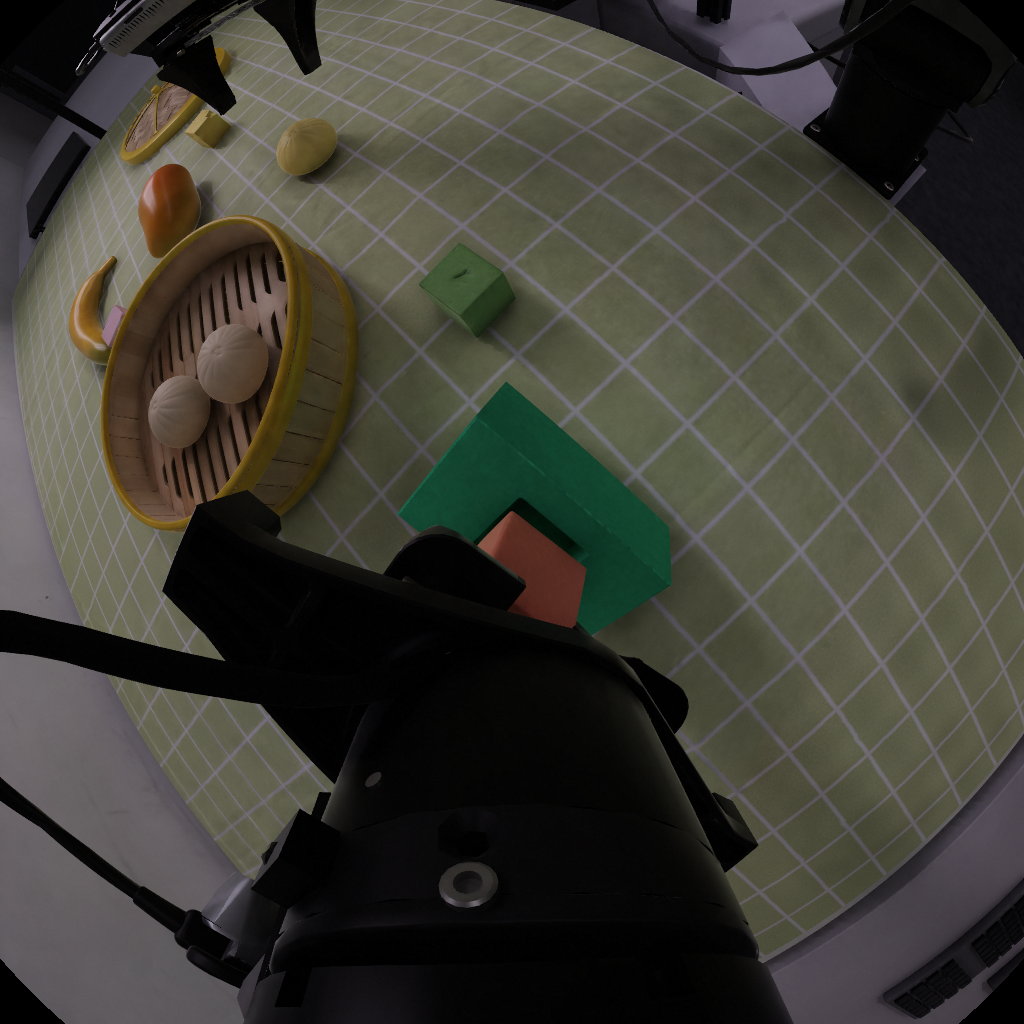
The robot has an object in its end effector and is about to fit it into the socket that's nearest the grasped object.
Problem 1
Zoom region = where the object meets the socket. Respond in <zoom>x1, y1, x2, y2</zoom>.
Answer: <zoom>420, 390, 690, 660</zoom>
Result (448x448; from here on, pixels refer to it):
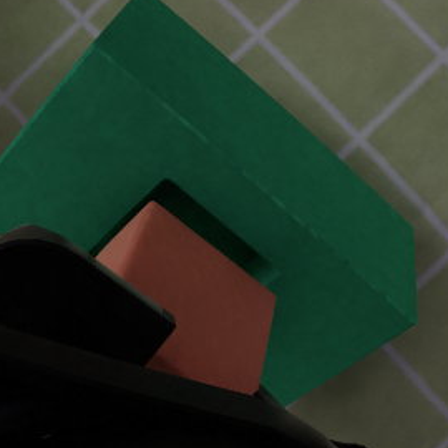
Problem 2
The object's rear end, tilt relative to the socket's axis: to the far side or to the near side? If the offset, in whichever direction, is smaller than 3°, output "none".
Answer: none
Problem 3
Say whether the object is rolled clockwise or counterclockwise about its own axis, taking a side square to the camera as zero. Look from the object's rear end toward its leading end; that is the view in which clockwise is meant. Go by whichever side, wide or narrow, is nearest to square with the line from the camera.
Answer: Clockwise
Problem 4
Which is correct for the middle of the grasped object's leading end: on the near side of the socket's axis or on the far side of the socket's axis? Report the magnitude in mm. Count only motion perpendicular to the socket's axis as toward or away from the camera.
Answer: 6.8 mm to the near side
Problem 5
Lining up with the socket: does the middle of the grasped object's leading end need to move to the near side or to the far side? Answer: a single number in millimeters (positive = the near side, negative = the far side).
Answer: -6.8
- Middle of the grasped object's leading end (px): [167, 293]
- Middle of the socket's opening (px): [176, 268]
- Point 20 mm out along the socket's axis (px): [156, 321]
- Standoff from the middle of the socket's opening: 17.6 mm
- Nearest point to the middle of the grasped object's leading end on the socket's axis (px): [158, 314]
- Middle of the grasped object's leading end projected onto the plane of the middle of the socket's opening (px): [184, 247]
